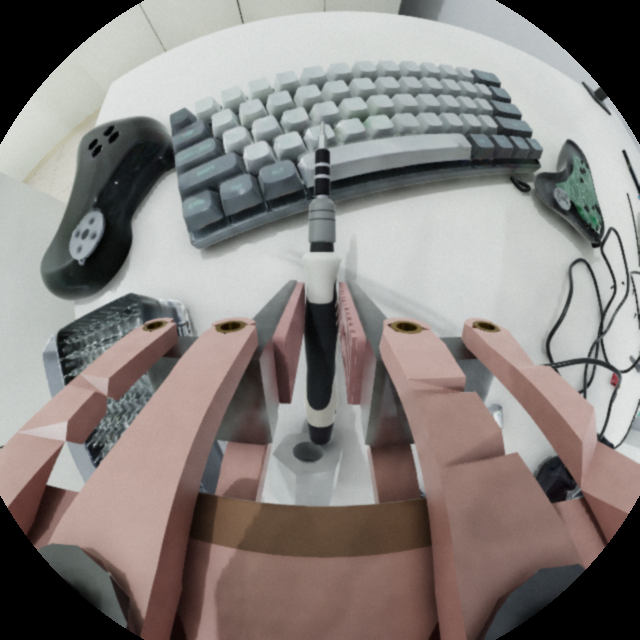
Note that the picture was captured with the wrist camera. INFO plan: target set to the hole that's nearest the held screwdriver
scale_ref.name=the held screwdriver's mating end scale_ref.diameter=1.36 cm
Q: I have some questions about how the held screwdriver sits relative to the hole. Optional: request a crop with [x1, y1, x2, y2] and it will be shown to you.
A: [270, 340, 400, 470]
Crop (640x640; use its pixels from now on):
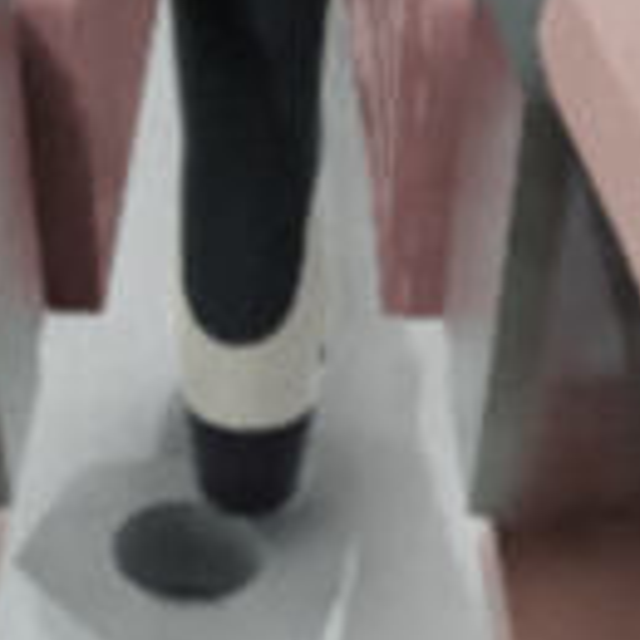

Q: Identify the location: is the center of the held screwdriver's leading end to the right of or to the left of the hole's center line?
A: right

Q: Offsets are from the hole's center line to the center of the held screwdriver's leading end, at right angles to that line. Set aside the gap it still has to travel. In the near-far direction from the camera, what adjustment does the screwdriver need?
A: Move it nearer the camera.

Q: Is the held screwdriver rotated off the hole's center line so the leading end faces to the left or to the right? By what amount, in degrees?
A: 4 deg right

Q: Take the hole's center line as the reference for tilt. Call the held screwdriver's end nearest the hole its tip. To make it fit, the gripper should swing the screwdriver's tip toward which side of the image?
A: Left

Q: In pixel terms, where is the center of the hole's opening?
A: [188, 549]

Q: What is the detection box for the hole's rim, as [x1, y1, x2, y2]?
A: [112, 500, 265, 602]

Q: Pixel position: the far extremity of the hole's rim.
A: [194, 501]

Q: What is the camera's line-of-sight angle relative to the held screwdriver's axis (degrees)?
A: 49

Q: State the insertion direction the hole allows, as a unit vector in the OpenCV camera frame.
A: [-0.08, 0.97, 0.21]

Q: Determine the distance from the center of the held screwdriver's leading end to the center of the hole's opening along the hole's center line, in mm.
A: 1.1

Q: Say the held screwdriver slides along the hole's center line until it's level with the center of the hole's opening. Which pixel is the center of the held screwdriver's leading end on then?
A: [248, 505]

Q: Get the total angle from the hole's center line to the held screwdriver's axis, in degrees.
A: 4
